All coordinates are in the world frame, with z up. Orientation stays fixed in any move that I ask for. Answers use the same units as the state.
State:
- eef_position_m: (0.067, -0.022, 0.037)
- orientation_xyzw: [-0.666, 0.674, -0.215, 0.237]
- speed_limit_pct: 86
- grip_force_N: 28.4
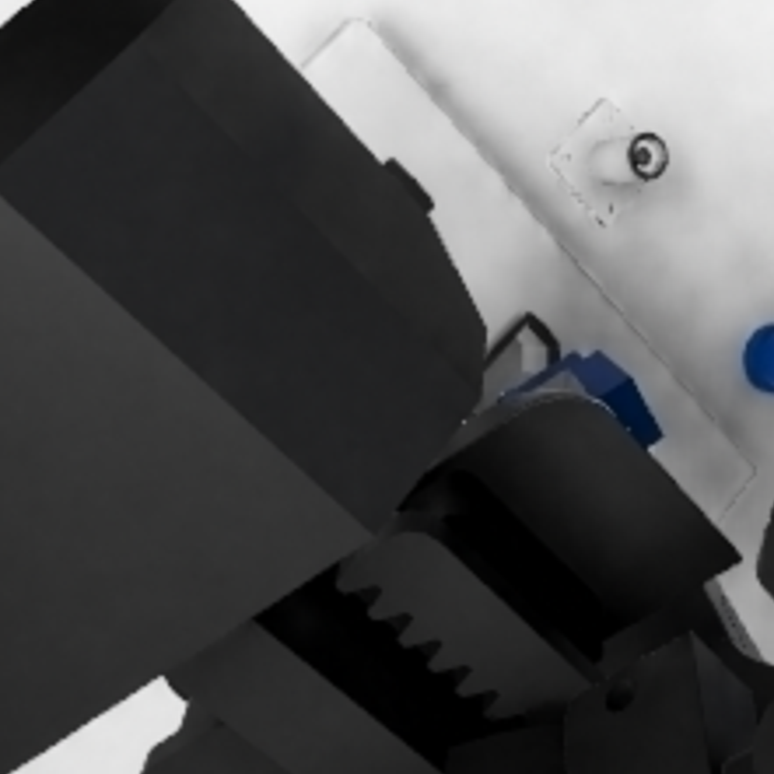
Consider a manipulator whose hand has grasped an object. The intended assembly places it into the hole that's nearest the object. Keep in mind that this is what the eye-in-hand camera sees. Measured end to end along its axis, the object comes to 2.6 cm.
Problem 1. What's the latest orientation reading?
[-0.666, 0.674, -0.215, 0.237]
